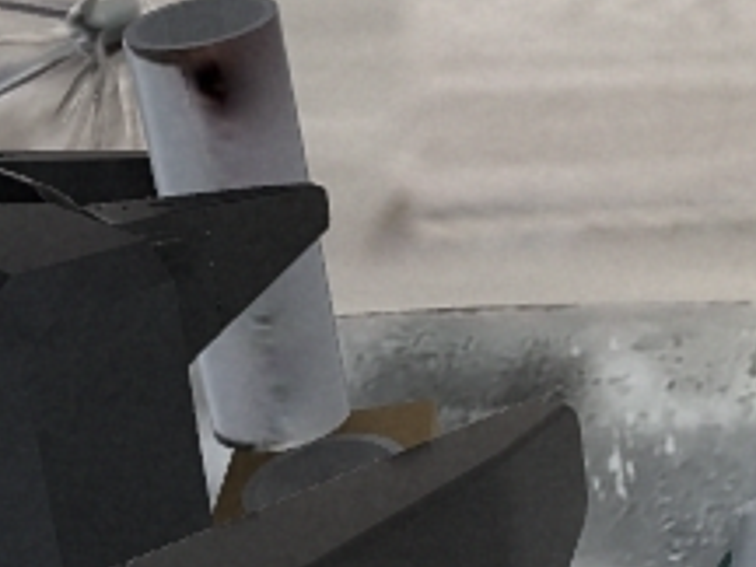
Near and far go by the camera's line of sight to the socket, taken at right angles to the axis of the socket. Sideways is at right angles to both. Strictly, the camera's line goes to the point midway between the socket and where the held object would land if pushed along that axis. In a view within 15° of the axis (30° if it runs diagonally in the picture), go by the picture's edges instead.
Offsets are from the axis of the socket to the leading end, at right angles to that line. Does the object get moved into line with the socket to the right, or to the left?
right

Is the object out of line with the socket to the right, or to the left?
left

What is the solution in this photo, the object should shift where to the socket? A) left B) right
B

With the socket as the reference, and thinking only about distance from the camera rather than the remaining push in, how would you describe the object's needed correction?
Closer to the camera

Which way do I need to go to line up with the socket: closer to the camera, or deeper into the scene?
Closer to the camera.
